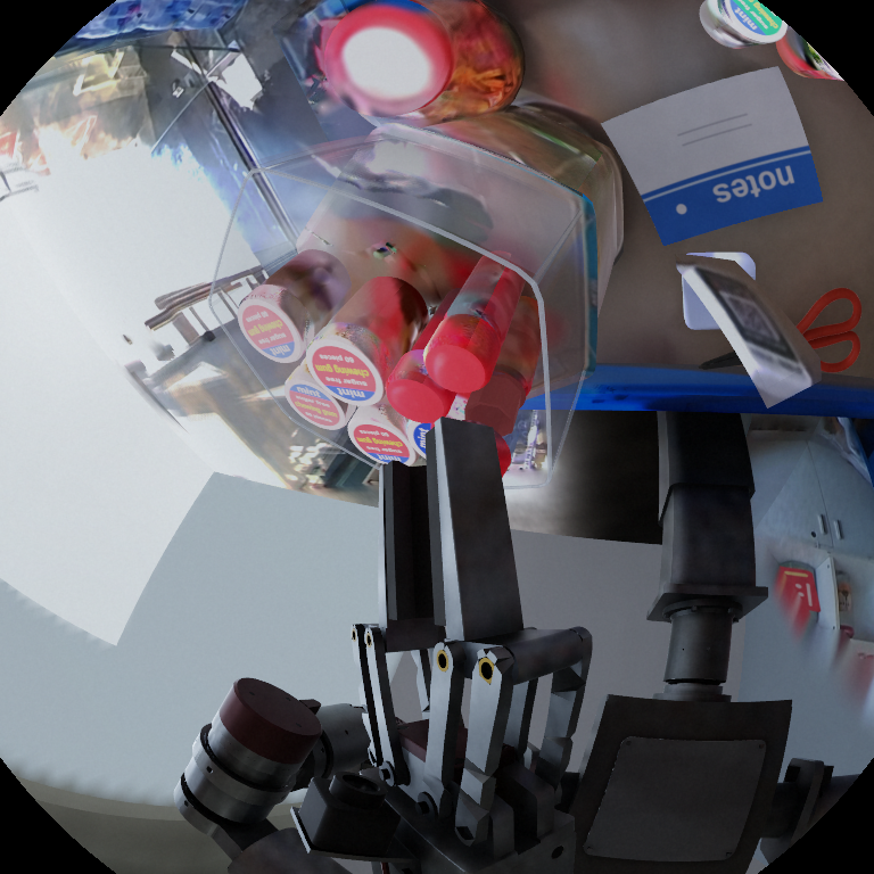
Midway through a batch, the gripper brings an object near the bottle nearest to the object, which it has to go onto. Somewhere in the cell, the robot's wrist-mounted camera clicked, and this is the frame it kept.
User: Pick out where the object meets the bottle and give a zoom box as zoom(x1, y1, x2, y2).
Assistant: zoom(410, 350, 530, 470)
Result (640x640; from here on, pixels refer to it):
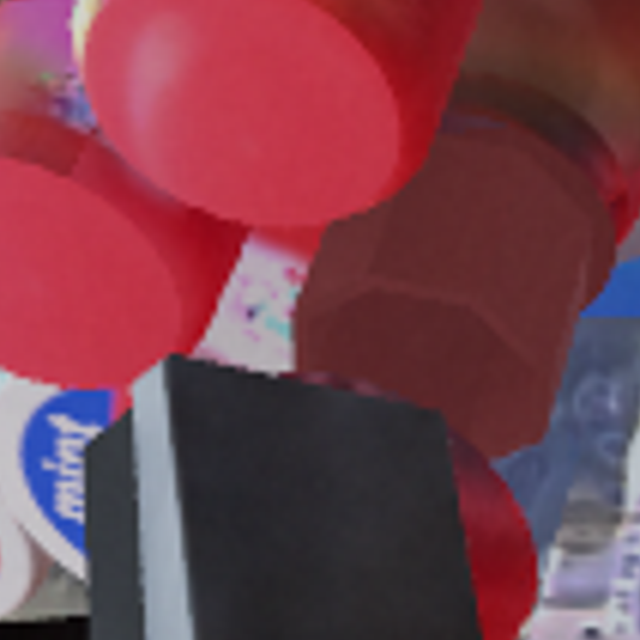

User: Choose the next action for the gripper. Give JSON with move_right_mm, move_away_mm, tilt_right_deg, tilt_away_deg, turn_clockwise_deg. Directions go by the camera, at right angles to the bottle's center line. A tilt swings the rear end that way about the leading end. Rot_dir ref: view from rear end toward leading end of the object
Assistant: {"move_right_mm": 0.2, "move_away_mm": 2.3, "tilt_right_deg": 11, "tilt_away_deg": 7, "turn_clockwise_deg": 0}
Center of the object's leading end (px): [366, 522]
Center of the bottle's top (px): [419, 377]
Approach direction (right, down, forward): [0.34, -0.76, 0.56]
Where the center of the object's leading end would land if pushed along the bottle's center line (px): [422, 359]
